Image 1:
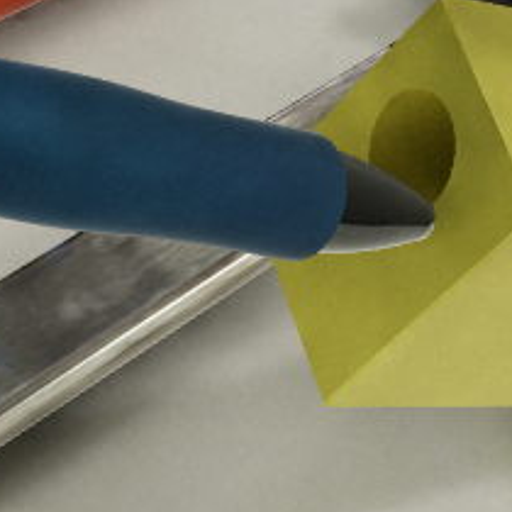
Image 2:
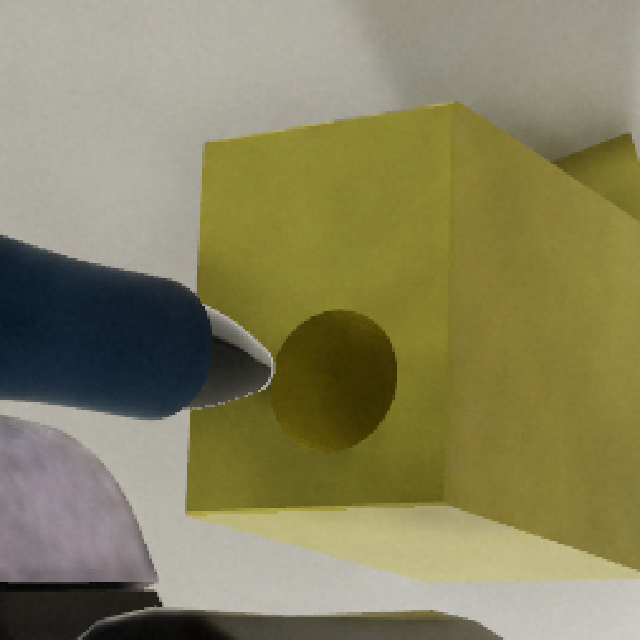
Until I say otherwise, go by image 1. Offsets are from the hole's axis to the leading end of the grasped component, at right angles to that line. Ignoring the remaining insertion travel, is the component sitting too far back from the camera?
No.
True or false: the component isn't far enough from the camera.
True
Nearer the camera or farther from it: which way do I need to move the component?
Farther from it.
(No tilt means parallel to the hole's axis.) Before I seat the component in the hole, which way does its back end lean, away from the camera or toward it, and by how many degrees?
Toward the camera, by 4 degrees.
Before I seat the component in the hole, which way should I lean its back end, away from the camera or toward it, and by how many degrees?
Away from the camera, by 4 degrees.
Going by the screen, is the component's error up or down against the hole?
The error is down on the screen.
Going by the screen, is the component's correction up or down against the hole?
The correction is up on the screen.
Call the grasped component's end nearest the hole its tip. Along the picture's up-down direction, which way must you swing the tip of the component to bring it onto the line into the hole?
Upward
